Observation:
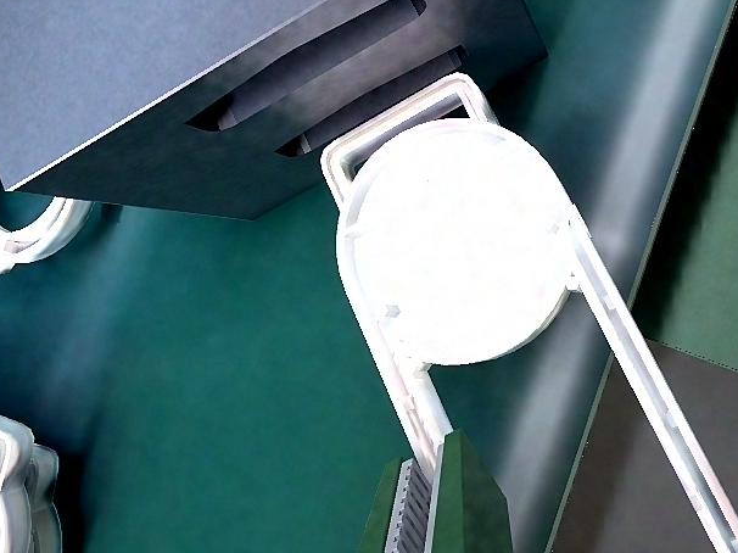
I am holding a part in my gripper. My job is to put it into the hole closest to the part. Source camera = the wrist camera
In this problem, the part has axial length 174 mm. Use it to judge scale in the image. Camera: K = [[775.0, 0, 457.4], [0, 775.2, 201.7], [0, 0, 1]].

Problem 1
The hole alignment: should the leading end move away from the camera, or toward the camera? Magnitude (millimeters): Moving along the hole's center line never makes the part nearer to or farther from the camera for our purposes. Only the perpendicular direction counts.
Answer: away, 0.5 mm
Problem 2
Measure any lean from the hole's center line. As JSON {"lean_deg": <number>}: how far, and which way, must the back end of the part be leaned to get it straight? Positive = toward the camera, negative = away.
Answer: {"lean_deg": -5}
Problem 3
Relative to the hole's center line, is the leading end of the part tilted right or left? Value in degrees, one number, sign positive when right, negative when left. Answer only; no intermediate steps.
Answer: 1
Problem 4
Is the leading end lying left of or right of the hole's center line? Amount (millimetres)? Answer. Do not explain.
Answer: right, 4.6 mm
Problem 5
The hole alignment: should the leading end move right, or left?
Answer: left
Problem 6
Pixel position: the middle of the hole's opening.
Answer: (371, 103)
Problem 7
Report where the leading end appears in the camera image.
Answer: (395, 114)
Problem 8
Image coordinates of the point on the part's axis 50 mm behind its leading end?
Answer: (471, 274)
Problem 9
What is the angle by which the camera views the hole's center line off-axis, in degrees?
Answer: 70 degrees
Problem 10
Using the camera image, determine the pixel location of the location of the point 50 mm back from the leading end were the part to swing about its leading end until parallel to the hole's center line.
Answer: (473, 276)
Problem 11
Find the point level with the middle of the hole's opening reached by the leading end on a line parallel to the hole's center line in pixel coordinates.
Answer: (386, 96)
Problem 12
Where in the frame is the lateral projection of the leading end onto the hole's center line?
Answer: (380, 122)
